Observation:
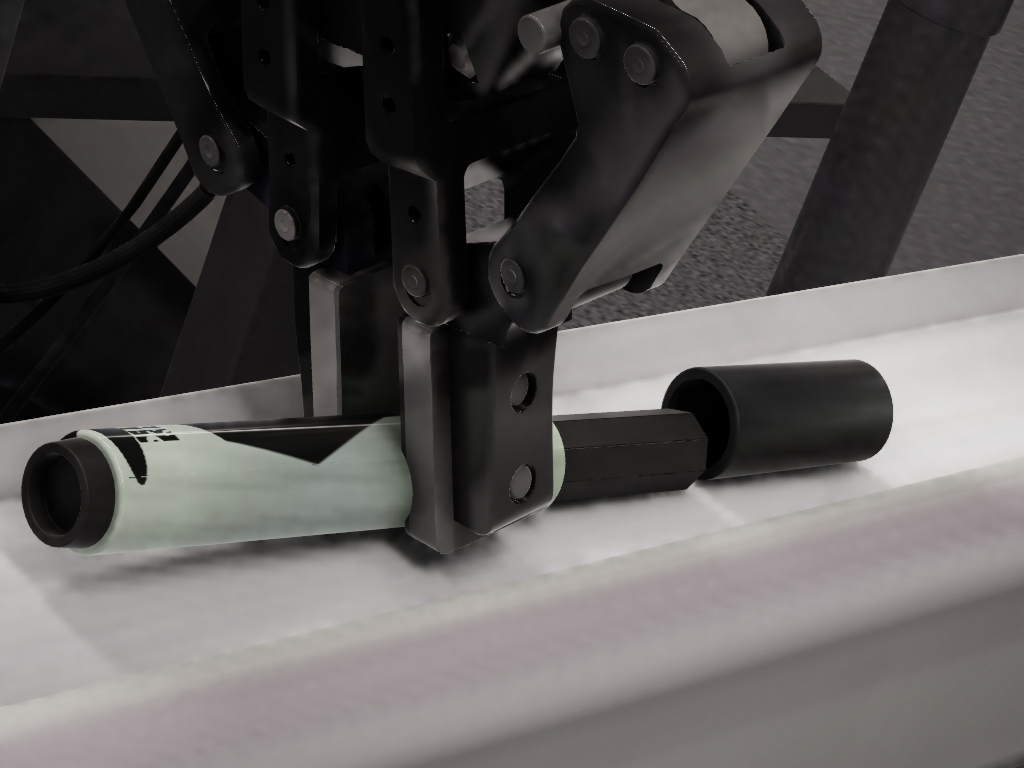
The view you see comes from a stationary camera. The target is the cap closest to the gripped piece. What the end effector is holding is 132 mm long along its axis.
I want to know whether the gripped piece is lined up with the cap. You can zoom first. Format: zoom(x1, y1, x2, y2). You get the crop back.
zoom(500, 330, 780, 610)
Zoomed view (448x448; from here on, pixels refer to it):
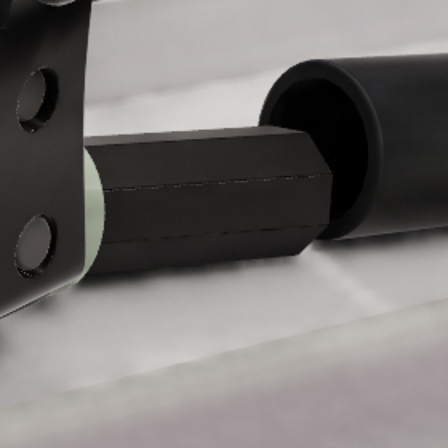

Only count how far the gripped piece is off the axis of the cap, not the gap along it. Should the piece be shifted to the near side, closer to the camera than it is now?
Yes

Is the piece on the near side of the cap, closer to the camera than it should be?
No

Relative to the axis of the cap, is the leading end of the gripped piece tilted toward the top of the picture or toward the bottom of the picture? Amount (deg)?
1° down

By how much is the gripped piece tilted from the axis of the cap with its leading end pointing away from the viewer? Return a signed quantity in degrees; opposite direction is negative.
6

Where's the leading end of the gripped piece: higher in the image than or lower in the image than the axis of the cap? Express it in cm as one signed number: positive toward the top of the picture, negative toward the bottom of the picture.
-0.4

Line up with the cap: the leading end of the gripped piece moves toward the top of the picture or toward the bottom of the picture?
up
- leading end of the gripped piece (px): (283, 190)
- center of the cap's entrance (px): (316, 150)
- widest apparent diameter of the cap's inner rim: 147 px
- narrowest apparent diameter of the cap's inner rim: 102 px
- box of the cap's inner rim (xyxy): [265, 77, 368, 223]
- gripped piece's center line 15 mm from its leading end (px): (187, 197)
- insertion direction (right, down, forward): [0.75, -0.05, 0.66]
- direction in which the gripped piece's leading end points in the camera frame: [0.68, -0.03, 0.73]

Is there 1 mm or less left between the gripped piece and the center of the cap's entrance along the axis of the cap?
no
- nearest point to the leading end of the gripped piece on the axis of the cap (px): (287, 152)
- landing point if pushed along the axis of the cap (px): (312, 187)
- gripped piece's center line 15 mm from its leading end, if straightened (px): (176, 200)
